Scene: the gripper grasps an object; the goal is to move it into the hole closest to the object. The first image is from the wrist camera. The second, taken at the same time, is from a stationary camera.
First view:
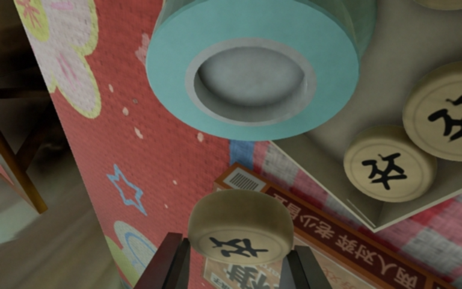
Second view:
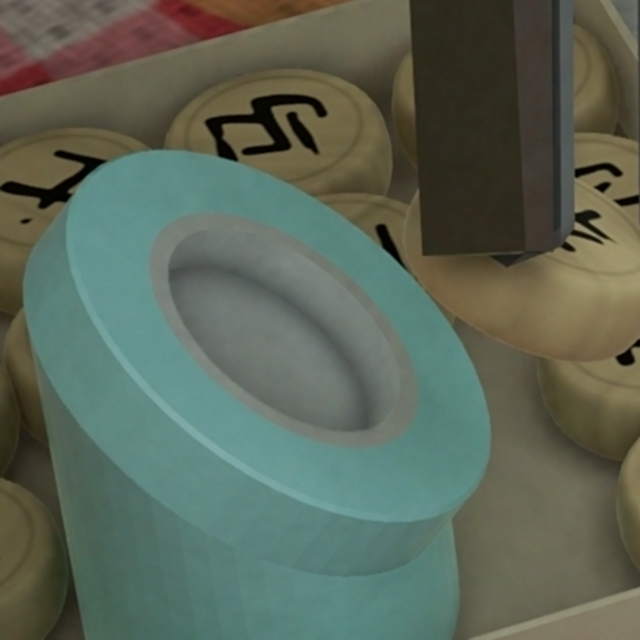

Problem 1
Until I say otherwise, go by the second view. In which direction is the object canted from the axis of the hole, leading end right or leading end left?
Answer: right
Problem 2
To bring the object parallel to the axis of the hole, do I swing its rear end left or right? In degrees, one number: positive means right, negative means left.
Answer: +11.3
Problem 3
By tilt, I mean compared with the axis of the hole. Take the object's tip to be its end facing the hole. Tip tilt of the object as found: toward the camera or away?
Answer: As found, the tip is tilted 6.3° toward the camera.
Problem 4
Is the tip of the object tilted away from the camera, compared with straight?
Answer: No
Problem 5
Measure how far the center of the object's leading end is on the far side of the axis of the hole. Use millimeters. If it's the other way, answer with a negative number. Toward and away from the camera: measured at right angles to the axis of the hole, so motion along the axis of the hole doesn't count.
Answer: -10.8
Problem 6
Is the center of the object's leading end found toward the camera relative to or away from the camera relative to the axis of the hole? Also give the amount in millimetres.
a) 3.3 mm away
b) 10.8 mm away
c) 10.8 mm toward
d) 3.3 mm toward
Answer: c
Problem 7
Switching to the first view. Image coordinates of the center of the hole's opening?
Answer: [249, 90]
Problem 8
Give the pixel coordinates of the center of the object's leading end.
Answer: [241, 211]
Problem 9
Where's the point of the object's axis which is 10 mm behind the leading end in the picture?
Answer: [239, 245]
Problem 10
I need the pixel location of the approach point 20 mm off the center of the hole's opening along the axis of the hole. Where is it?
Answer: [245, 156]
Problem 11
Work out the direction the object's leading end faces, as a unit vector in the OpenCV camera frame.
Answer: [0.09, -0.74, 0.67]
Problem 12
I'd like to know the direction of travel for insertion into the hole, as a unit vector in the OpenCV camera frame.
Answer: [0.08, -0.87, 0.49]
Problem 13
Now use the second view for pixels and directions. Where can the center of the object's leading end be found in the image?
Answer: [512, 298]
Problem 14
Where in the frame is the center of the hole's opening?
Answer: [285, 328]
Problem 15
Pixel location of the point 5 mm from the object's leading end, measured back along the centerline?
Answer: [531, 260]
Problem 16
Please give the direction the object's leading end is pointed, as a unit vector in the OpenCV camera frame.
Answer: [-0.43, 0.83, 0.35]
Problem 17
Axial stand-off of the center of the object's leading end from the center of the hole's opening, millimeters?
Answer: 27.7 mm
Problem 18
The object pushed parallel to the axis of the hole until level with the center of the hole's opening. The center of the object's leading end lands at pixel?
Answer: [374, 466]
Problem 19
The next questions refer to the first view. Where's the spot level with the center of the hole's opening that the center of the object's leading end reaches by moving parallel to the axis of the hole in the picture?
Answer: [246, 130]
